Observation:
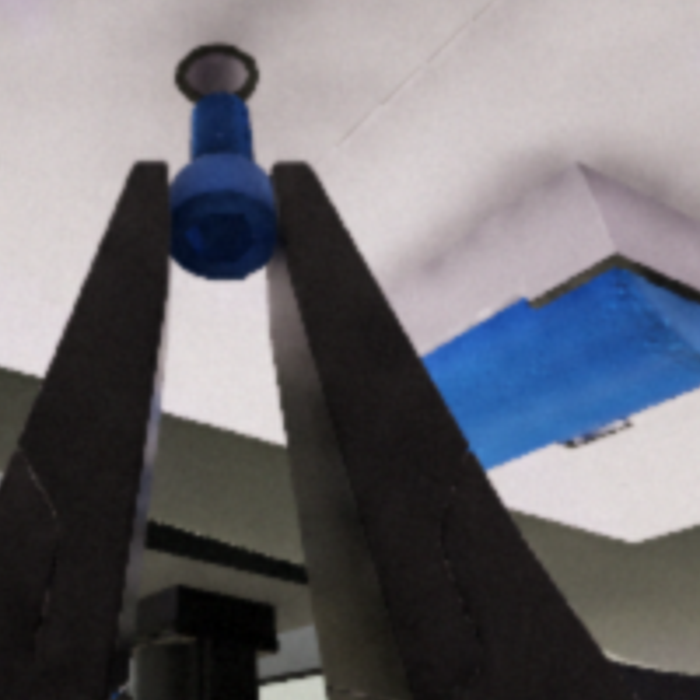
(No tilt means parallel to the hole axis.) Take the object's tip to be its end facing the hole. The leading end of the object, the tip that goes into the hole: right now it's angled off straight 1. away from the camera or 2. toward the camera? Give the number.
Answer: 1

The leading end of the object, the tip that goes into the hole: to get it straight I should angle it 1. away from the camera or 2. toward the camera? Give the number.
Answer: 2
